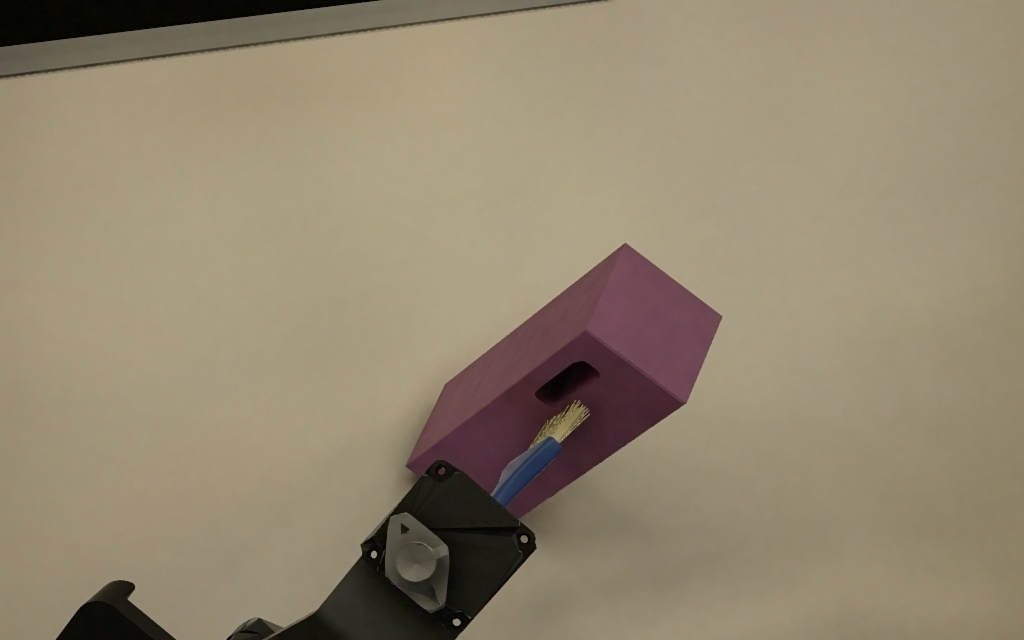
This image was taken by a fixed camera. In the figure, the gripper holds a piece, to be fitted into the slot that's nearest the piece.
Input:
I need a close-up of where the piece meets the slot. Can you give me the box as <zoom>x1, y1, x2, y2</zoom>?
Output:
<zoom>410, 310, 660, 560</zoom>
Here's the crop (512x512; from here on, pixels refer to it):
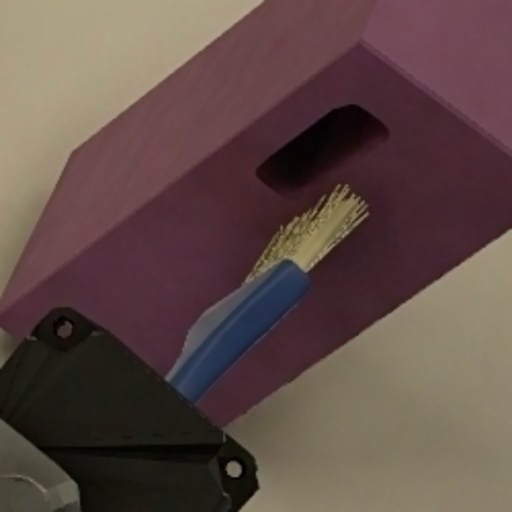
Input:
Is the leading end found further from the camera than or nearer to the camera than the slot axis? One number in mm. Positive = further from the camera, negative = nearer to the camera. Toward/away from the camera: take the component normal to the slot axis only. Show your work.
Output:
Leading end at (324, 219), slot at (322, 153)
Gap along the axis ≈ 1.3 mm
Pushed straight in, it lands at (327, 212)
Its miss has a component of 51.8 px further from the camera
Scale that way ≈ 4.87 px/mm
Offset = 51.8 / 4.87 = 10.6 mm
Answer: 10.6
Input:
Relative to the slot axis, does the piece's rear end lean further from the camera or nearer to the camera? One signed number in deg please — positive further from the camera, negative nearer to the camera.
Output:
-3
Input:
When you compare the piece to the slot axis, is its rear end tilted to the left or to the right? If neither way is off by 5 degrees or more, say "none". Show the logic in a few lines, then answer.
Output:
Leading end at (324, 219)
30 mm back along its center line: (204, 362)
If it were straight, that would be at (246, 393)
The difference has a component of 51.4 px to the left
At about 8.06 px/mm, that's 51.4 / 8.06 = 6.4 mm
Its rear end leans asin(6.4 / 30) = 12° that way, so its leading end points to the right
Answer: left
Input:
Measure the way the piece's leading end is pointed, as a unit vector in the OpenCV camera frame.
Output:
[0.51, -0.57, 0.64]
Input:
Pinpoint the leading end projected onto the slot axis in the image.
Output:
(319, 160)
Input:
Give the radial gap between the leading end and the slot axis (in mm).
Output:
11.3
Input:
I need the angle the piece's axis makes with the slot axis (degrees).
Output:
13
